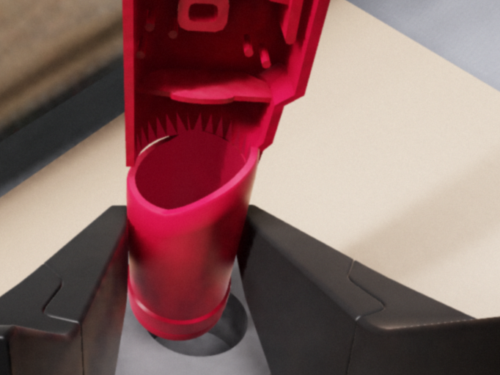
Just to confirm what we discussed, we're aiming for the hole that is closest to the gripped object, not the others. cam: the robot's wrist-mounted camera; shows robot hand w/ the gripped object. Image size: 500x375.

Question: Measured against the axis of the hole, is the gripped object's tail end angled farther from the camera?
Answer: No

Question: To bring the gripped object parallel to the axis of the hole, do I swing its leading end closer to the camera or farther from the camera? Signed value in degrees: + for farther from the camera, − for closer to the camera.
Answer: -19

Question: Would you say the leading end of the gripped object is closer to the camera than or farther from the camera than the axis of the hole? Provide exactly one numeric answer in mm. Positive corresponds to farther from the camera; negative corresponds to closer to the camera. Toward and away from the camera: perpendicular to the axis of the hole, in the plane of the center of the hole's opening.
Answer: 1.1

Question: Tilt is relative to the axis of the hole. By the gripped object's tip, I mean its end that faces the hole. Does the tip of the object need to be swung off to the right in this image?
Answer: Yes.

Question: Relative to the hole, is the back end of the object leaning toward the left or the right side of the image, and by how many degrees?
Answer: Toward the right side, 2 degrees
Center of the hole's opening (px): (194, 314)
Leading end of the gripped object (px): (176, 294)
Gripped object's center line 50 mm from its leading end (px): (190, 161)
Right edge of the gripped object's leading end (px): (224, 299)
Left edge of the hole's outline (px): (142, 309)
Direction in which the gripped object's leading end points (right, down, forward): [-0.03, 0.76, 0.65]
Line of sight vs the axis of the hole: 48°
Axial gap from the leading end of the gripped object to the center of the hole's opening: 5.1 mm
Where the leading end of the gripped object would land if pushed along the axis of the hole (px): (176, 309)
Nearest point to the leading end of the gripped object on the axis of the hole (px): (195, 299)
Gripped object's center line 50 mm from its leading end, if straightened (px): (186, 120)
